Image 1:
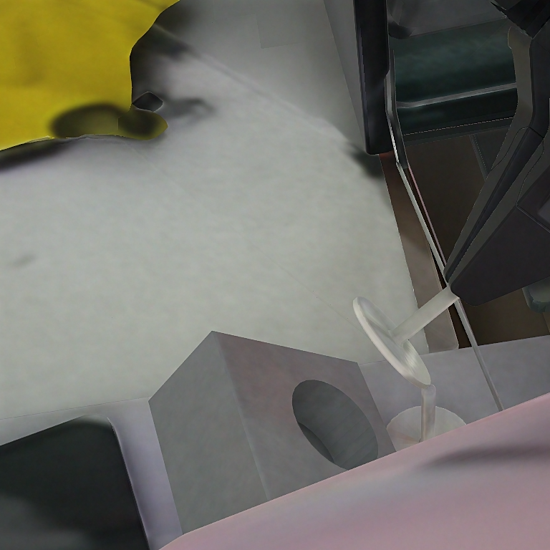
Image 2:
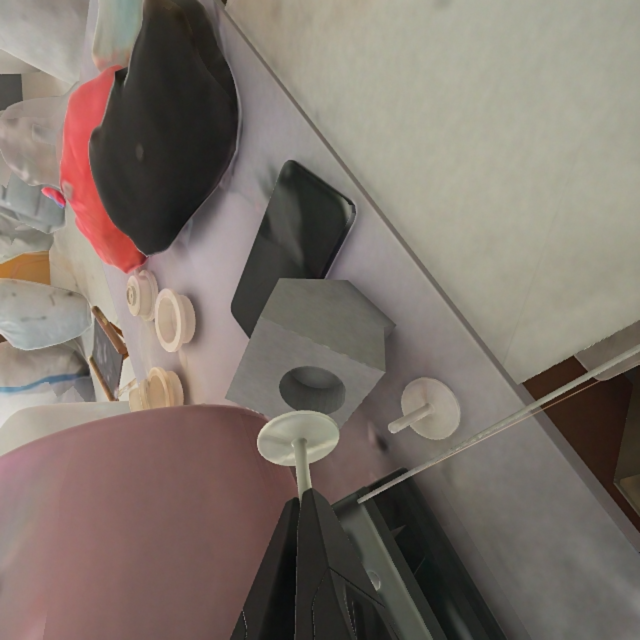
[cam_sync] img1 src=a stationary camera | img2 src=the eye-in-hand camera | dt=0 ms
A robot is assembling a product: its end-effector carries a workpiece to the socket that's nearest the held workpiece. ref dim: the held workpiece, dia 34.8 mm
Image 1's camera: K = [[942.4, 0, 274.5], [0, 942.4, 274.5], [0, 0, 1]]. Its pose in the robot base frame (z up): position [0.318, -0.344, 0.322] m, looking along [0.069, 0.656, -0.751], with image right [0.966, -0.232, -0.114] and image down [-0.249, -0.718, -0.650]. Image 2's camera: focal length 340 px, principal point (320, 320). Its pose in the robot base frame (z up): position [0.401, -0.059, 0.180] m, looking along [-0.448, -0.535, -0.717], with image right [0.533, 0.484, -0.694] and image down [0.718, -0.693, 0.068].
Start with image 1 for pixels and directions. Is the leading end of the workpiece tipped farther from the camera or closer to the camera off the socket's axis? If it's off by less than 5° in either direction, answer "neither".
Closer

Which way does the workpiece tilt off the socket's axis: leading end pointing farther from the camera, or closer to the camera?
Closer
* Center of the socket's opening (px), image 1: (335, 424)
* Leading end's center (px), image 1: (389, 344)
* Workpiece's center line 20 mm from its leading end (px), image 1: (439, 303)
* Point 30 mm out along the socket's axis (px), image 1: (395, 369)
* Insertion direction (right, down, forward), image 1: [-0.59, 0.64, 0.49]
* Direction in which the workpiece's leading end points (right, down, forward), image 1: [-0.73, 0.63, 0.25]
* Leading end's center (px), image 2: (298, 437)
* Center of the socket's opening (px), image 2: (312, 392)
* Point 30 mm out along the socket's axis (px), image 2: (302, 440)
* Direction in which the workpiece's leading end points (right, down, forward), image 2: [-0.15, -0.56, 0.81]
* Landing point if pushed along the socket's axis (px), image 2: (310, 381)
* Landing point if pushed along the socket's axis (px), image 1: (321, 407)
